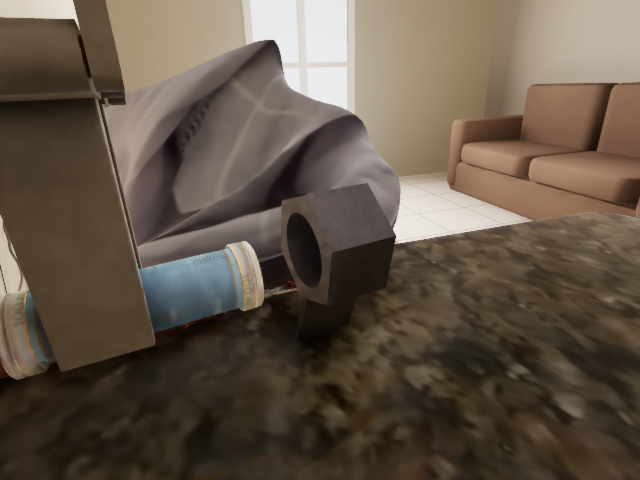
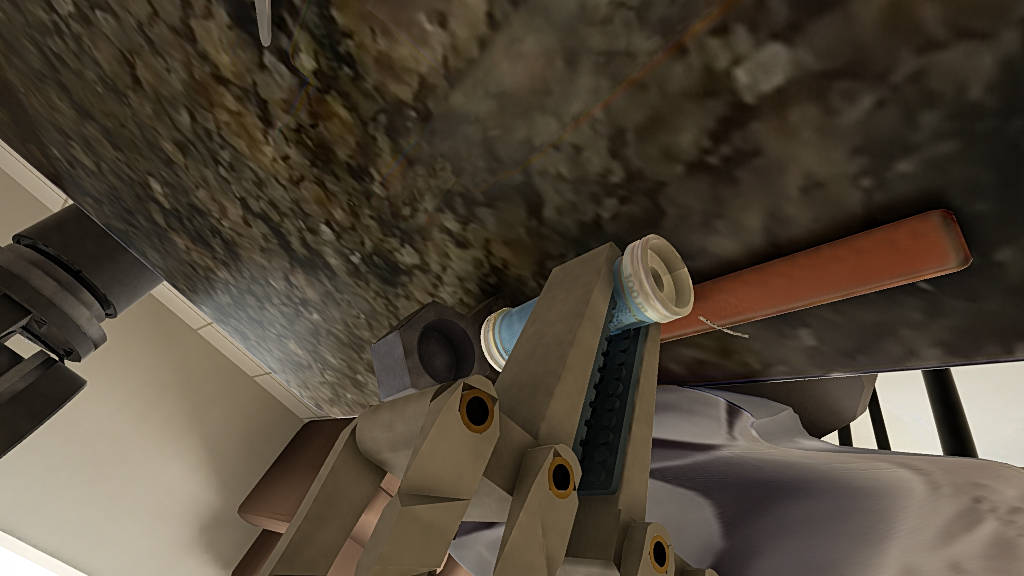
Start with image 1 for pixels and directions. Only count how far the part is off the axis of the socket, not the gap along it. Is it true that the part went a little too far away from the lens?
Yes
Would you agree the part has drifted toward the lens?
No
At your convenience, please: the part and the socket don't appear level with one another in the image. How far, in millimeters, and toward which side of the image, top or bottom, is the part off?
Toward the bottom, 3 mm
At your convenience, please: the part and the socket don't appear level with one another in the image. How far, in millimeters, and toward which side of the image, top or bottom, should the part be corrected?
Toward the top, 3 mm
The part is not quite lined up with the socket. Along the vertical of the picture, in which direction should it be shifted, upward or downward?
Upward
